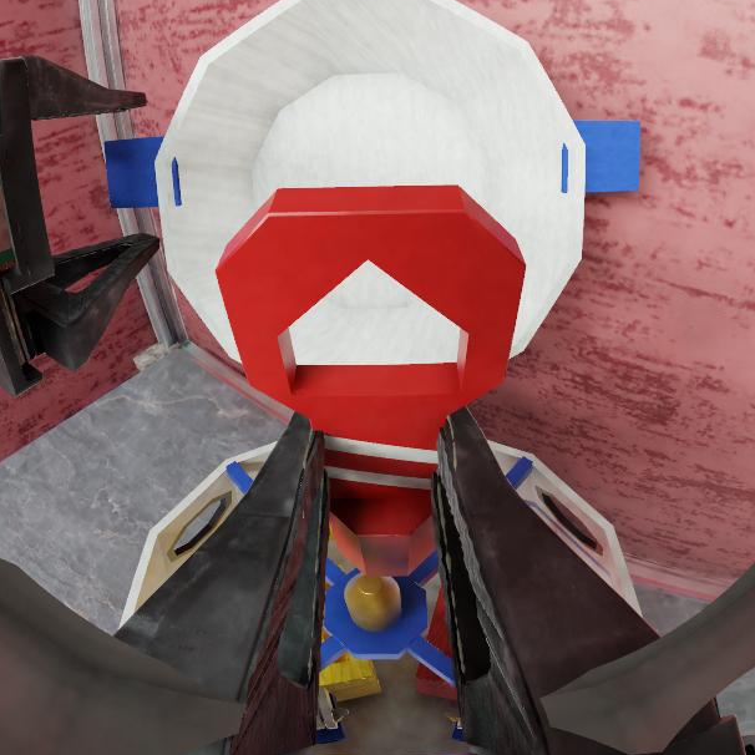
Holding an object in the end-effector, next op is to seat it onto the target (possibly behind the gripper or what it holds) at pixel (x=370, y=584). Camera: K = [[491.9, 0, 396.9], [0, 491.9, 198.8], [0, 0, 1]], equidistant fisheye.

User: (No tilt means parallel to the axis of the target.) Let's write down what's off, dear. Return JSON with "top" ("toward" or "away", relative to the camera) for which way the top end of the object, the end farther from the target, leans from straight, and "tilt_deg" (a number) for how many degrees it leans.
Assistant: {"top": "toward", "tilt_deg": 5}

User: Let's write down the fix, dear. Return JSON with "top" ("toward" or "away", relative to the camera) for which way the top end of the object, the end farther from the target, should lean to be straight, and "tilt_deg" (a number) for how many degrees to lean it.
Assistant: {"top": "away", "tilt_deg": 5}

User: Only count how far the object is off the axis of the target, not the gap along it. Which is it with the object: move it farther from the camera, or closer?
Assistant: Move it closer to the camera, 8.6 mm.

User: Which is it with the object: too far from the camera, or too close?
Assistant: Too far from the camera, 8.6 mm.

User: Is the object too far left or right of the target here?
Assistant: right

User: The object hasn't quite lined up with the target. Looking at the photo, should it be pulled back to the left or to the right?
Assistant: It should be pulled back to the left.
